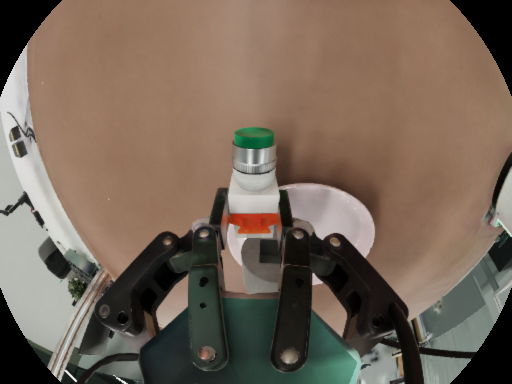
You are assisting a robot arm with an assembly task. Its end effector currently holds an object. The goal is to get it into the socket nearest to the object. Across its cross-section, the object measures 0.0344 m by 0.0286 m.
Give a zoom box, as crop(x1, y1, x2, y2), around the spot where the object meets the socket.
crop(140, 110, 340, 310)
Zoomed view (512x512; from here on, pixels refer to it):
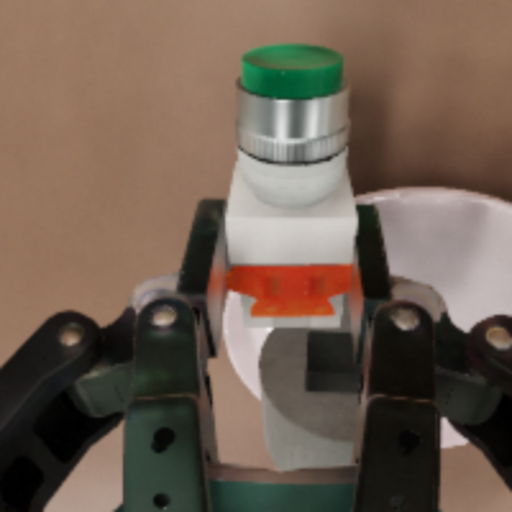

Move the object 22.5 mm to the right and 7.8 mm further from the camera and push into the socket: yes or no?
No. Roll the object 5 degrees clockwise, as seen from its tail end. Then make that move, and push it straight in.

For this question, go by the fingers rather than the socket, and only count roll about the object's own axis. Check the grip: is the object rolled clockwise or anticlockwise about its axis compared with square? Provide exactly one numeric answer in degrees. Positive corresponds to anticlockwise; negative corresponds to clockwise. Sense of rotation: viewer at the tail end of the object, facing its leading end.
+1
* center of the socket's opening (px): (354, 361)
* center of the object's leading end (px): (291, 316)
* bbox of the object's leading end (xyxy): [243, 304, 340, 327]
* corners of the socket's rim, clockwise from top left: (308, 330), (397, 333), (404, 394), (304, 391)
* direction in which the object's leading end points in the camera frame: [-0.01, 0.83, 0.56]
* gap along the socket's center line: 30.0 mm
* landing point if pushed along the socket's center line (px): (291, 373)
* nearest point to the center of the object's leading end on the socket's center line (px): (362, 304)
